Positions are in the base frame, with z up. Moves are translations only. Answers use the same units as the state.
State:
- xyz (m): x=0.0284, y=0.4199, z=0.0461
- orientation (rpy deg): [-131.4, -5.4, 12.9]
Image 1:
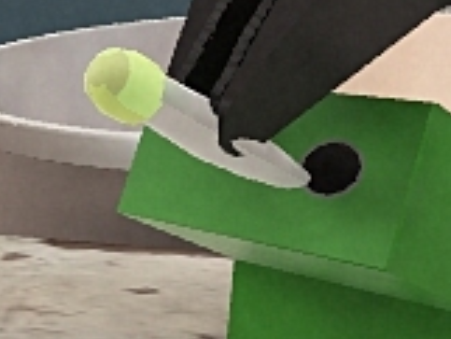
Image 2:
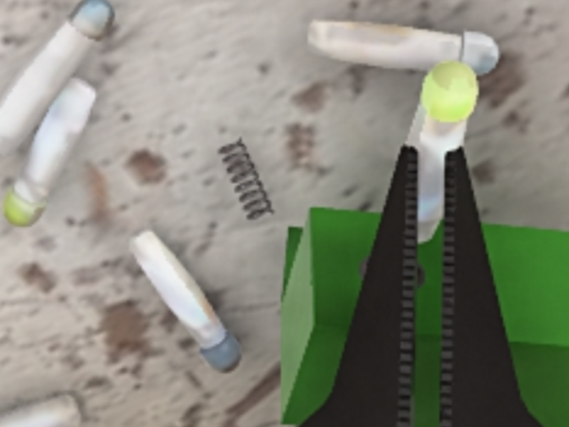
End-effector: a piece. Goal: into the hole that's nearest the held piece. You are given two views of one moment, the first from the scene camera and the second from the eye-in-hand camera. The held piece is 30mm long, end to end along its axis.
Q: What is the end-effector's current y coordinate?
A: 0.4199 m
